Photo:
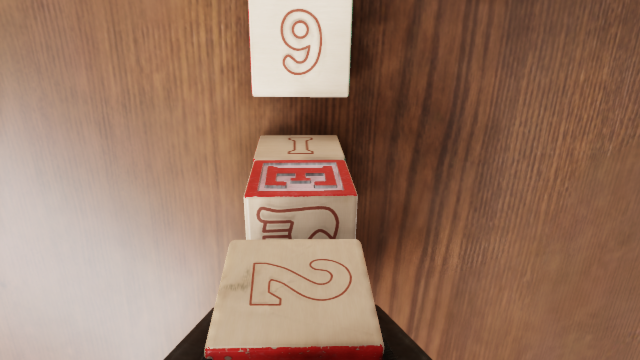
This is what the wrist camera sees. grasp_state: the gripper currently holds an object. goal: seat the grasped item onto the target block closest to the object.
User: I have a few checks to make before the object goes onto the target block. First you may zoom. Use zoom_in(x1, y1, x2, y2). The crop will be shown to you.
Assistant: zoom_in(160, 130, 390, 360)
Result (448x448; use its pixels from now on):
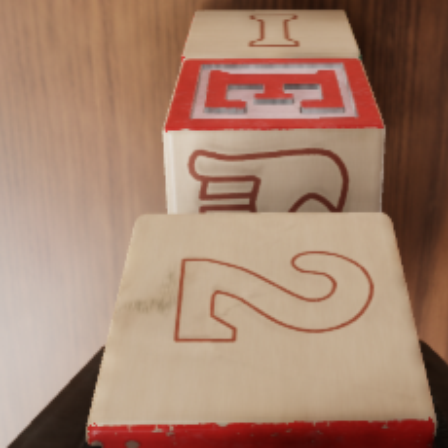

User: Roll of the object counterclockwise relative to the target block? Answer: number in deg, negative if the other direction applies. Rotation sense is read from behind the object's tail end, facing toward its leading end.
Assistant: -1

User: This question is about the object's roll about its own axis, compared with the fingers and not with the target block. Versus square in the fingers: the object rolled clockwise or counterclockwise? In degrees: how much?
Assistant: Counterclockwise, 1°

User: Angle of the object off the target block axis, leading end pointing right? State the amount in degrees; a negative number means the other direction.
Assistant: 0

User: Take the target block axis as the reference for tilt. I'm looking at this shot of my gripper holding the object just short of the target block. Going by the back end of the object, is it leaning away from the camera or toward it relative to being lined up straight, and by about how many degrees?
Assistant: Away from the camera, 7°

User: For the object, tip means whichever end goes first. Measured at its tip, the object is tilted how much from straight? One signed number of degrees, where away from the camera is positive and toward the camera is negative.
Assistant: -7°

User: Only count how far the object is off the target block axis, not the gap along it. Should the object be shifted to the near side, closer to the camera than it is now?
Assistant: Yes

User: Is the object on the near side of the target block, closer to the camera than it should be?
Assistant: No
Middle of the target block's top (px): (275, 228)
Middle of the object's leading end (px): (264, 306)
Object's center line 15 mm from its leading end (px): (263, 403)
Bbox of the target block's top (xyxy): [160, 126, 386, 323]
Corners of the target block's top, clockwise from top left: (160, 129), (386, 126), (377, 317), (172, 323)
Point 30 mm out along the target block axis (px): (280, 379)
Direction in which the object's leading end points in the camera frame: [-0.05, -0.47, 0.88]
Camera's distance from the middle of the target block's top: 11.1 cm
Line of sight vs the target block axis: 30°
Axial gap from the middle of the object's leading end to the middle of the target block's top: 11.3 mm
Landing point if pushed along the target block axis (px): (264, 257)
